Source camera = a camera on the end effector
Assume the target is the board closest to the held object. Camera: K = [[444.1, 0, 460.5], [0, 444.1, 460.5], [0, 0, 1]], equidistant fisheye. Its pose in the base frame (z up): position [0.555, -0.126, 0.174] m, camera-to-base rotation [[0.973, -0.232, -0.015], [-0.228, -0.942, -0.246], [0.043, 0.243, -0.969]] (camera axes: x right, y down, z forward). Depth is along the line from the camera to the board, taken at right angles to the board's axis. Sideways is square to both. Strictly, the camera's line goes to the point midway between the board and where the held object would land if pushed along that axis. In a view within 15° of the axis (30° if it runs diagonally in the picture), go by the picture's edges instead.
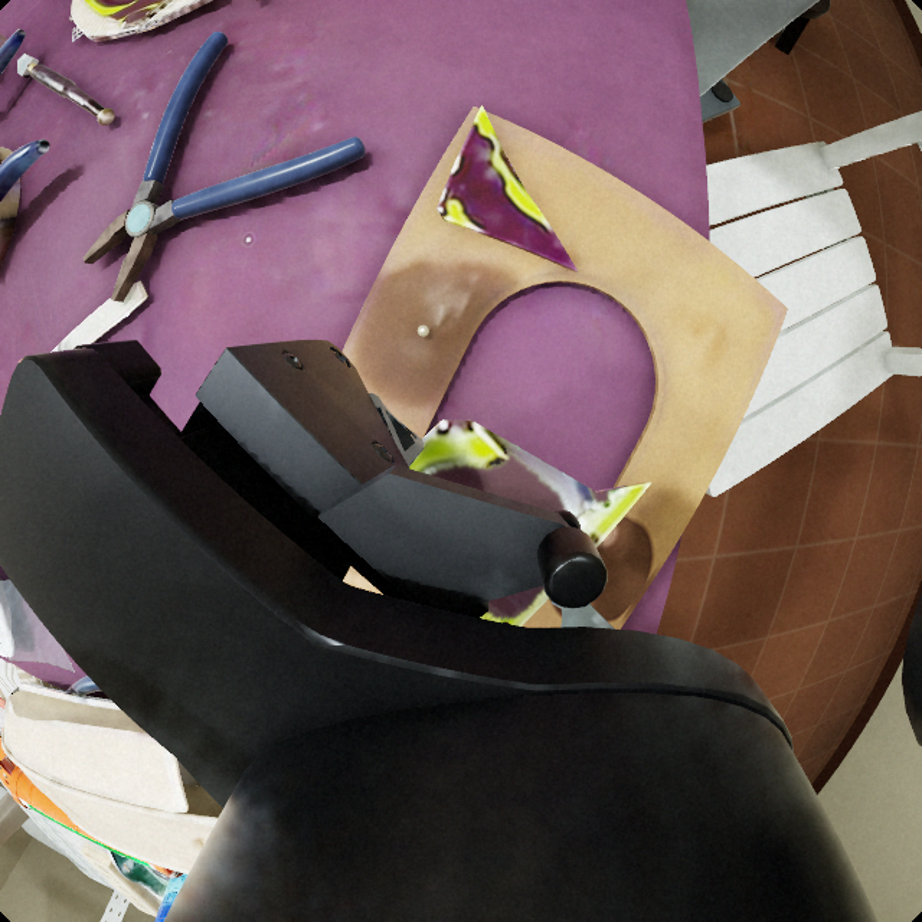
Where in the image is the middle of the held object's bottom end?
[479, 523]

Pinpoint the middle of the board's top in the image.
[530, 456]

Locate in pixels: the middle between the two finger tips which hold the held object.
[480, 532]

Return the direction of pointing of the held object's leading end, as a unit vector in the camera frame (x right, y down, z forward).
[-0.14, -0.12, 0.98]

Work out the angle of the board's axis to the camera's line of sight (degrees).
18

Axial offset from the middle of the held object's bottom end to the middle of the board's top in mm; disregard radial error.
37 mm

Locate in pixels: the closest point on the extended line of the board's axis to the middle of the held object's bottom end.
[552, 483]

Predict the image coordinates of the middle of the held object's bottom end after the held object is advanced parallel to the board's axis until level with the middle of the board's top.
[471, 488]

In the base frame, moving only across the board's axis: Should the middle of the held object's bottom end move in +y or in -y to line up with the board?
+y

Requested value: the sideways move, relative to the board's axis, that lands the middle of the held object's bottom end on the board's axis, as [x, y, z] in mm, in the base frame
[25.6, 7.2, 0.0]

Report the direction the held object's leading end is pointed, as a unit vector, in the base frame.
[-0.12, -0.10, -0.99]

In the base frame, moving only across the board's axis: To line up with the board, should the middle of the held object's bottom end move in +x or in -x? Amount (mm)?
26 mm +x

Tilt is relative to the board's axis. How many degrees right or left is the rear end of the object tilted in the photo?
8° right.

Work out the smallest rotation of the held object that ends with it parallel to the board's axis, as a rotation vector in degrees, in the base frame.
[5, -7, 0]

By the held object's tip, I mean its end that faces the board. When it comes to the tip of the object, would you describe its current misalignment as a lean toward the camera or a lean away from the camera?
Away

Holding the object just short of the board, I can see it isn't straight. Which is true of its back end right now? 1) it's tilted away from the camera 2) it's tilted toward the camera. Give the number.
2

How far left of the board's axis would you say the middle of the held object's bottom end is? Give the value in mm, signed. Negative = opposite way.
27

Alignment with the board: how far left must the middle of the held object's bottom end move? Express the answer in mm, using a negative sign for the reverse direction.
-27
